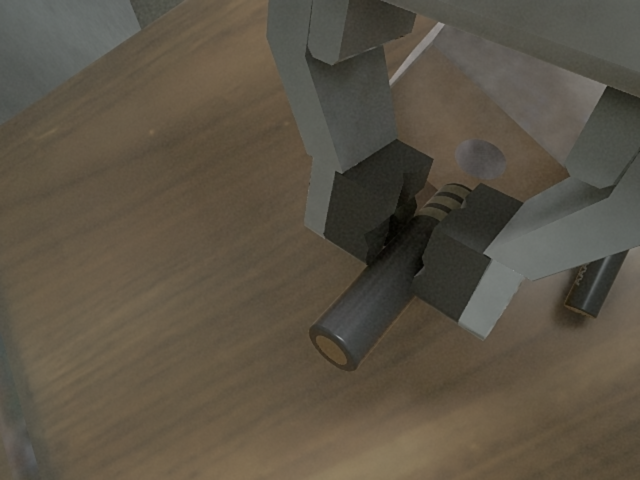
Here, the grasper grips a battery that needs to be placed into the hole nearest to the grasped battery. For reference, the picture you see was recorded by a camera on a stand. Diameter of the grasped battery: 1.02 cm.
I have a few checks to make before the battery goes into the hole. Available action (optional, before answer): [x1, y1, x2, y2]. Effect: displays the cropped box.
[290, 130, 640, 480]
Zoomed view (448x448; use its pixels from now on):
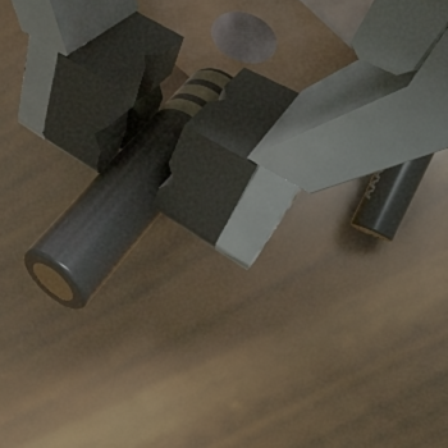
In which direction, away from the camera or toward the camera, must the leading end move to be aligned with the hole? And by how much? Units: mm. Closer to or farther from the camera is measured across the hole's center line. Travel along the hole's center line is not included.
toward, 3.8 mm
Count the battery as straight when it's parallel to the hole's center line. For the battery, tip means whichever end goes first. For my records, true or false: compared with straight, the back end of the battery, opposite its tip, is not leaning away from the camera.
True
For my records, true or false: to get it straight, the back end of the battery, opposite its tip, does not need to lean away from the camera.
False
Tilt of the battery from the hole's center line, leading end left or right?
right
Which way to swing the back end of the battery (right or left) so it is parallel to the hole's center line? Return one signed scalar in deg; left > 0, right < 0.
-8.7
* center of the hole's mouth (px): (243, 38)
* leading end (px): (220, 90)
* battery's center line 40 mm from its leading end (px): (73, 257)
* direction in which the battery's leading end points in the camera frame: [0.63, -0.59, 0.50]
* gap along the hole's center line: 8.6 mm
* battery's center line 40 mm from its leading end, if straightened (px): (106, 295)
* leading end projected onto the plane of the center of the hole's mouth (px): (240, 55)
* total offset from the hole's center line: 3.9 mm
